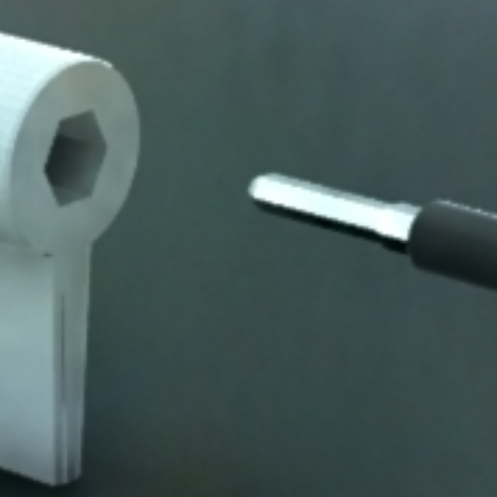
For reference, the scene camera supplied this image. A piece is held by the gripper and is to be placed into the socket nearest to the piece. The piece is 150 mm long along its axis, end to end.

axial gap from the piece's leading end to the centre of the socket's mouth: 22.8 mm
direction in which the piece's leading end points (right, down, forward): [-0.77, -0.21, 0.60]
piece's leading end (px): (256, 189)
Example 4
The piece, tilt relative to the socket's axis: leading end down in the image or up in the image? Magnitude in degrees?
0°
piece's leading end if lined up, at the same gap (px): (251, 207)
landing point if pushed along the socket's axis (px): (80, 141)
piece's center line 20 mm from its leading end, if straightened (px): (421, 234)
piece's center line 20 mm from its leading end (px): (421, 234)
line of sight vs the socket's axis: 52°
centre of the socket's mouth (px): (75, 158)
